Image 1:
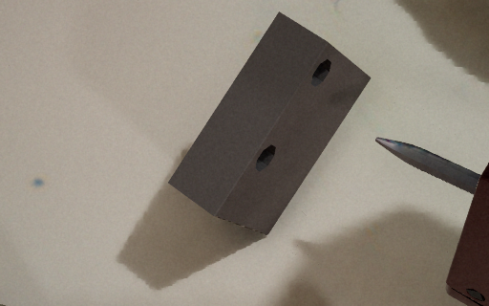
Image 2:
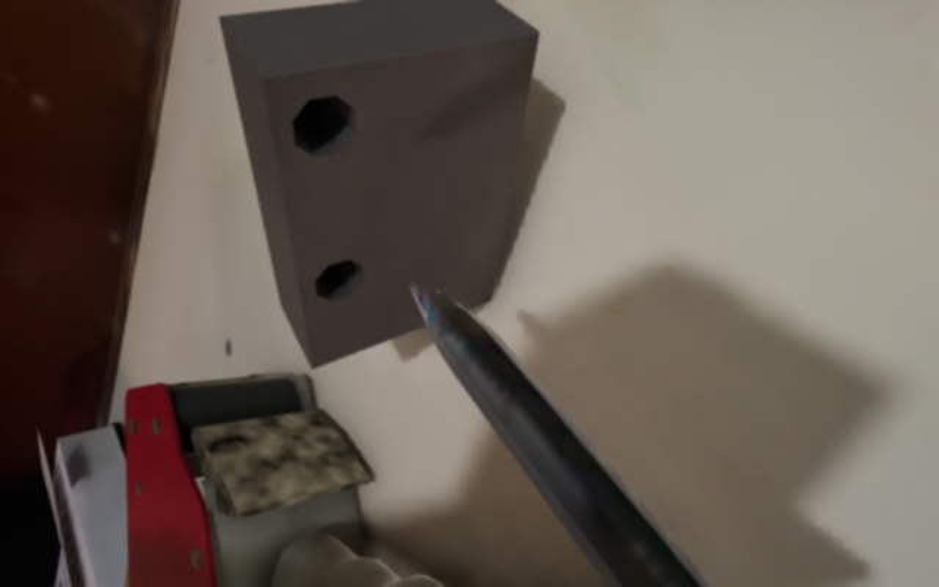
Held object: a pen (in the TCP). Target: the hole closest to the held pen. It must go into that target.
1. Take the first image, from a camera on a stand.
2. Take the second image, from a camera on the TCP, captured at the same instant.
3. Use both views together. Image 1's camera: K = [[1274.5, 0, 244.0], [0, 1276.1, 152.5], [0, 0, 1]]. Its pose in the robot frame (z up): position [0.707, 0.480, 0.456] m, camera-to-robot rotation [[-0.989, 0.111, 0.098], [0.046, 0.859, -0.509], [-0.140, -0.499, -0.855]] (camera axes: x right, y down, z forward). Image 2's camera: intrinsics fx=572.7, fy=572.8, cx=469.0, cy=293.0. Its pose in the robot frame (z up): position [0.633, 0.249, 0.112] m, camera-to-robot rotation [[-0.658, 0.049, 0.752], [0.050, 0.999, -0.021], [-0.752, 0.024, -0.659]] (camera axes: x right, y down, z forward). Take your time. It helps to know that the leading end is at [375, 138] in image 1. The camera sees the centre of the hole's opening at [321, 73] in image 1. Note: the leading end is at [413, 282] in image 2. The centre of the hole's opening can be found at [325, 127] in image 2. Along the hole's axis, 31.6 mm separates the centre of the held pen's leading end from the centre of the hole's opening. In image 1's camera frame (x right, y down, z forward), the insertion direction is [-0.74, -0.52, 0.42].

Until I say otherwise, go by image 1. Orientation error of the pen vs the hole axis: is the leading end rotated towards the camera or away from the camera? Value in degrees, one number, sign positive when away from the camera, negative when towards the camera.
-1
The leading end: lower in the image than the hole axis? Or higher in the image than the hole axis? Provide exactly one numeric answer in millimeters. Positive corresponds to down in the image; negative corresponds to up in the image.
+9.4
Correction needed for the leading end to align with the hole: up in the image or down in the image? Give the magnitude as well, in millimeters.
9.4 mm up
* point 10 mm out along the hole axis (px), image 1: [342, 86]
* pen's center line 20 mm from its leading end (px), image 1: [424, 160]
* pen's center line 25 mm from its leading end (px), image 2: [506, 389]
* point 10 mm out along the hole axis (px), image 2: [348, 158]
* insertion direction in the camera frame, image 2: [-0.51, -0.66, 0.56]
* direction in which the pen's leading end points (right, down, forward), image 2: [-0.53, -0.55, 0.65]
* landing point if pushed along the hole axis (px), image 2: [335, 171]
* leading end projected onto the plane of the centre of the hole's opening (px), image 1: [308, 95]
